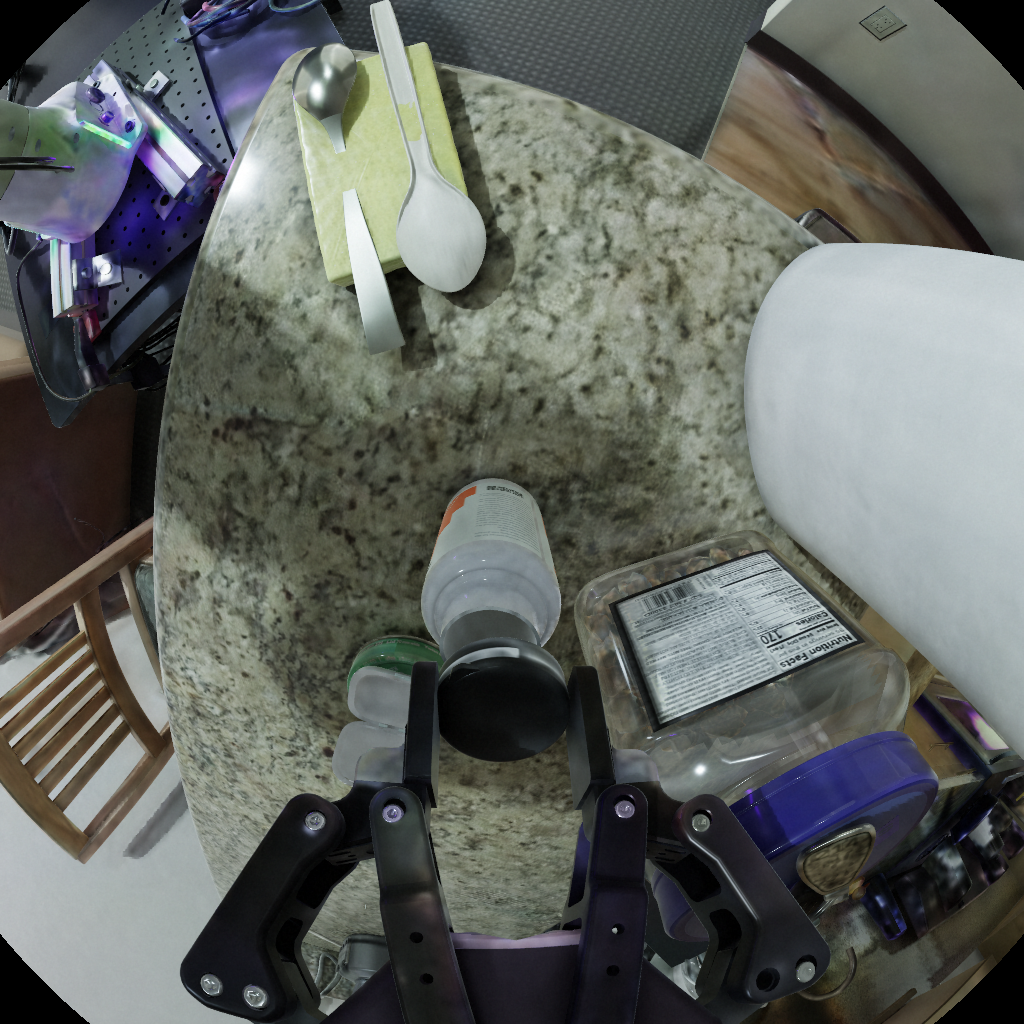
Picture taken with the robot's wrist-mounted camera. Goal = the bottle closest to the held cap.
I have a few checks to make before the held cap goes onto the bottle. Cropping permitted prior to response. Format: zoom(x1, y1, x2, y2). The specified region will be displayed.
zoom(390, 520, 610, 740)
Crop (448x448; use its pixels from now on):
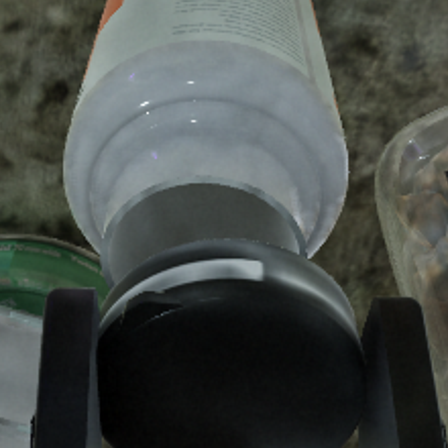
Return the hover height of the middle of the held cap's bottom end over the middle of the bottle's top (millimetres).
6.9 mm
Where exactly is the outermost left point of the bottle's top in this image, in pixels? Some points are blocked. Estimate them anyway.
x=99, y=260
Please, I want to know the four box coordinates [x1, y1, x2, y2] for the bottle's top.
[100, 175, 307, 338]
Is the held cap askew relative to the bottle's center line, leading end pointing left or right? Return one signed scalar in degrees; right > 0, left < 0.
-1
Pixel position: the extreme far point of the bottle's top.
x=203, y=338
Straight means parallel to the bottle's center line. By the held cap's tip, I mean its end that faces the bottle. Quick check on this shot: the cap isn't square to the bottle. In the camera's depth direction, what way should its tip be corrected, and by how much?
Toward the camera, 3°
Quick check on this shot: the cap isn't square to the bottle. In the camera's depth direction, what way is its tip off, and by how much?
Away from the camera, 3°
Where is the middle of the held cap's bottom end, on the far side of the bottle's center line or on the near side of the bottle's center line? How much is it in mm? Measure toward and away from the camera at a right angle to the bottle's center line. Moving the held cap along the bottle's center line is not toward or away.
far side, 10.8 mm
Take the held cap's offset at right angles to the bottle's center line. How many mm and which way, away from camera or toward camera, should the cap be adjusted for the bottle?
10.8 mm toward the camera.
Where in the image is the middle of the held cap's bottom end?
x=226, y=344
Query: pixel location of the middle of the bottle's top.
x=203, y=262
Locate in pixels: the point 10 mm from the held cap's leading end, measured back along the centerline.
x=227, y=387
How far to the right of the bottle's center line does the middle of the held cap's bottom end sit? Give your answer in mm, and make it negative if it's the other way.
+3.5
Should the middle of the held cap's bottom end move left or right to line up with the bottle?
left
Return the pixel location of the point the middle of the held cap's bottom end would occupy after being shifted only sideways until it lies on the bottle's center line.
x=202, y=290
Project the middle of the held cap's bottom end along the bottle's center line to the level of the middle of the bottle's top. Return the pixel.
x=225, y=315
